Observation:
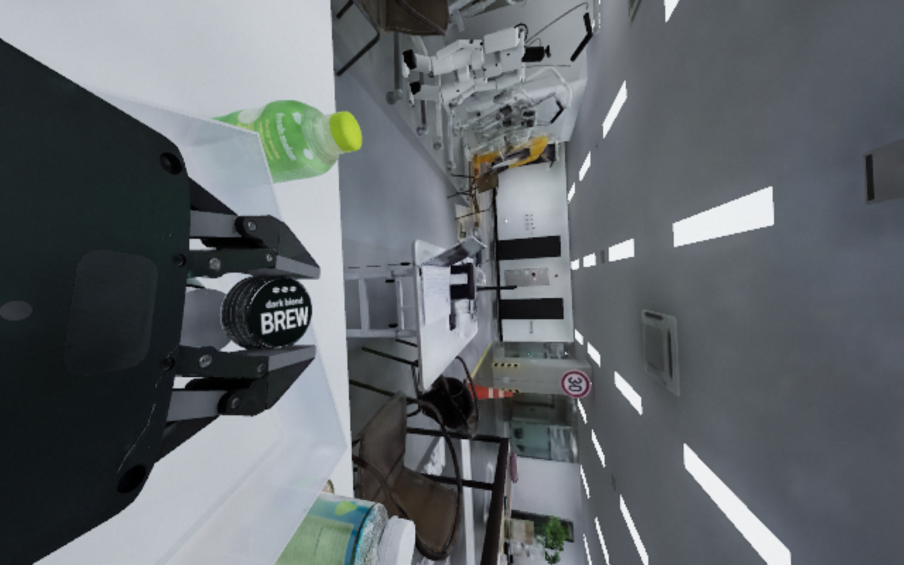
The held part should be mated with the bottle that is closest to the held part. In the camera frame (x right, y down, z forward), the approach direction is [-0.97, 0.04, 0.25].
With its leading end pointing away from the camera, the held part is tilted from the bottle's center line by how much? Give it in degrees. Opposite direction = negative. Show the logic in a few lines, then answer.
Leading end at (258, 311)
10 mm back along its center line: (273, 311)
If it were straight, that would be at (274, 311)
The difference has a component of 1.0 px nearer to the camera
At about 1.72 px/mm, that's 1.0 / 1.72 = 0.6 mm
Its back end leans asin(0.6 / 10) = 3° that way, so its leading end points further from the camera
Answer: 3

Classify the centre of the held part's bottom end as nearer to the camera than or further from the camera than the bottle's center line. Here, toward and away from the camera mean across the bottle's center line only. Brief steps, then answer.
Leading end at (258, 311), bottle at (205, 321)
Gap along the axis ≈ 20.0 mm
Pushed straight on, it lands at (230, 312)
Its miss has a component of 23.4 px further from the camera
Scale that way ≈ 2.07 px/mm
Offset = 23.4 / 2.07 = 11.3 mm
Answer: Further

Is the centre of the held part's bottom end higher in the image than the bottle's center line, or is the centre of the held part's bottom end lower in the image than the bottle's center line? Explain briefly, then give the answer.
Leading end at (258, 311), bottle at (205, 321)
Gap along the axis ≈ 20.0 mm
Pushed straight on, it lands at (230, 312)
Its miss has a component of 8.9 px toward the top of the picture
Scale that way ≈ 1.93 px/mm
Offset = 8.9 / 1.93 = 4.6 mm
Answer: Higher

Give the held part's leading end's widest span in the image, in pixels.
76

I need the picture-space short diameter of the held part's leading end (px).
70

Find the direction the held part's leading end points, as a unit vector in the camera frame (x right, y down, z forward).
[-0.95, 0.04, 0.31]

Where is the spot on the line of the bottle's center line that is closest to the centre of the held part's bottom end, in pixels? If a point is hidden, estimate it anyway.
(236, 321)
